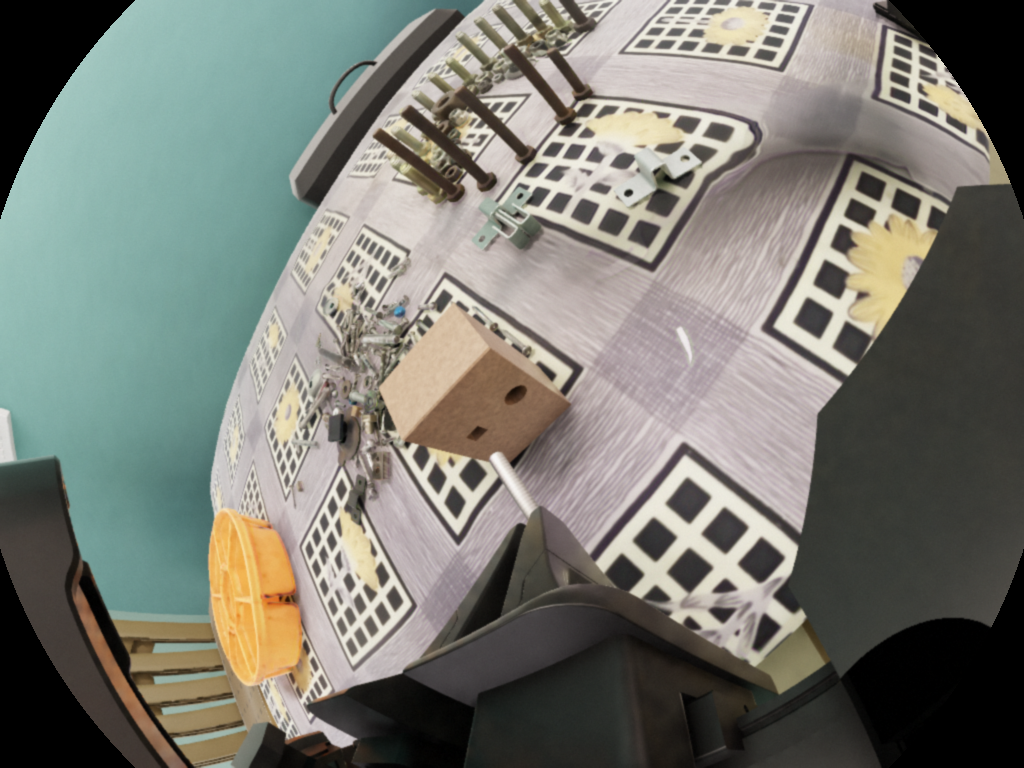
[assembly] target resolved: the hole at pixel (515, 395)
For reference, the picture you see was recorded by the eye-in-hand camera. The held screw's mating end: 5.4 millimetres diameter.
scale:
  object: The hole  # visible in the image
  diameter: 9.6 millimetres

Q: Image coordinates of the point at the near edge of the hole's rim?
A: [512, 388]
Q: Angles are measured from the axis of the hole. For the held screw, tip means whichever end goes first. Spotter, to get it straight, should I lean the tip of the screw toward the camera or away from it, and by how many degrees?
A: Away from the camera, 5.0°
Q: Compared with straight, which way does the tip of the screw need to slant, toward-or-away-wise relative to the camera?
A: Away from the camera
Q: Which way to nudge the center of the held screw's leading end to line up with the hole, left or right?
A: Right
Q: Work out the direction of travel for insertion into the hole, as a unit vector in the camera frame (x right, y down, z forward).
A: [-0.51, -0.65, 0.56]
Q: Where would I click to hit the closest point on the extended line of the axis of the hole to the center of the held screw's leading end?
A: [540, 427]
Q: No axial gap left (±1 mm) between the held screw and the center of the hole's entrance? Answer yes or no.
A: No
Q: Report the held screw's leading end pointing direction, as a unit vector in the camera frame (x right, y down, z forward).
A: [-0.53, -0.70, 0.49]
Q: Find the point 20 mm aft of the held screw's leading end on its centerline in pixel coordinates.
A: [526, 503]
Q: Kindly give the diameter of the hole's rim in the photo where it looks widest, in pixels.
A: 26 px
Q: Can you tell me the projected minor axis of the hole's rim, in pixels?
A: 14 px
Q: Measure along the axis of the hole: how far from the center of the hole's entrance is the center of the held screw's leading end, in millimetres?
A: 16.5 mm
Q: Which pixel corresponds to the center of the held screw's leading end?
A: [494, 455]
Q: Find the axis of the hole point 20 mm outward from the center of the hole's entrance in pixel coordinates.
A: [546, 434]
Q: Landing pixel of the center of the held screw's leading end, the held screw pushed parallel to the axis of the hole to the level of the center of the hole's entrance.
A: [472, 421]
